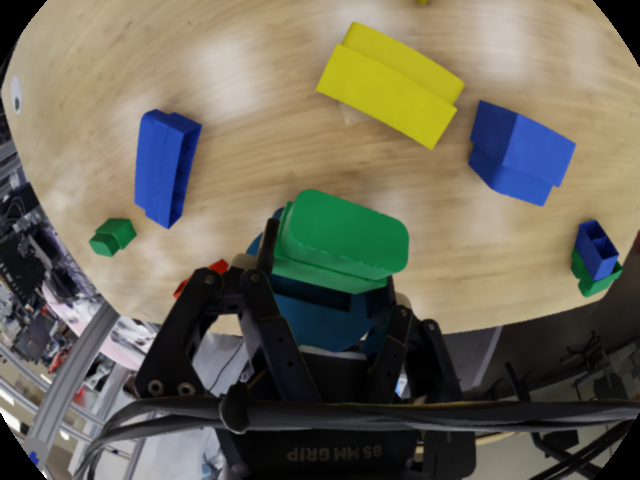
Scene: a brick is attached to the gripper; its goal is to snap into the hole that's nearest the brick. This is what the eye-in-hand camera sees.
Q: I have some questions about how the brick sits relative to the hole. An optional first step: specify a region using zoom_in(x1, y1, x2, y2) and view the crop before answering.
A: zoom_in(200, 150, 400, 350)
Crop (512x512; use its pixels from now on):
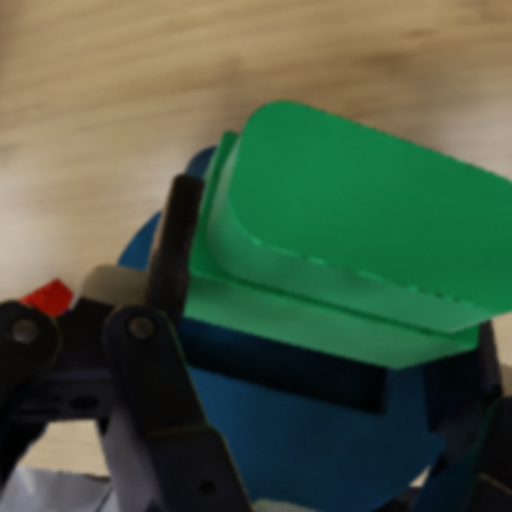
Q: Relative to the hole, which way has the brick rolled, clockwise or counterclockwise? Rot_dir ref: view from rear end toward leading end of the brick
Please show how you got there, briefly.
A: Across its leading end, its midline runs from (179, 250) to (407, 314)
Matched to the hole, that would run from (182, 243) to (406, 321)
So it's rolled about 4° counterclockwise
Answer: counterclockwise
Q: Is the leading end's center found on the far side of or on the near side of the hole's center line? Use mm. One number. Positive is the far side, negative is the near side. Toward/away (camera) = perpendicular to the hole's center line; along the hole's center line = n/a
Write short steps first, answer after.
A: Leading end at (298, 284), hole at (288, 334)
Gap along the axis ≈ 26.6 mm
Pushed straight in, it lands at (289, 316)
Its miss has a component of 17.6 px to the far side
Scale that way ≈ 3.23 px/mm
Offset = 17.6 / 3.23 = 5.4 mm
Answer: 5.4
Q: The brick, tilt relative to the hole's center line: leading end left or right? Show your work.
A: Leading end at (298, 284)
50 mm back along its center line: (380, 222)
If it were straight, that would be at (327, 189)
The difference has a component of 61.2 px right
At about 5.37 px/mm, that's 61.2 / 5.37 = 11.4 mm
Its rear end leans asin(11.4 / 50) = 13° that way, so its leading end points left
Answer: left
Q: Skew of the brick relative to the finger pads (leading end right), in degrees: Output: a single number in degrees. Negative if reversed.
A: 1
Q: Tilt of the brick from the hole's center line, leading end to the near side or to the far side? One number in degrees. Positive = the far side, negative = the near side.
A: 3
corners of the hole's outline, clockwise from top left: (196, 254), (405, 308), (385, 416), (163, 359)
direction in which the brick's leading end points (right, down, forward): [-0.32, 0.31, 0.90]
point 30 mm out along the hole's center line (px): (299, 300)
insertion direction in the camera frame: [-0.12, 0.43, 0.89]
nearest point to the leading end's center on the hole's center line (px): (297, 305)
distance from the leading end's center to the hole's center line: 5.6 mm
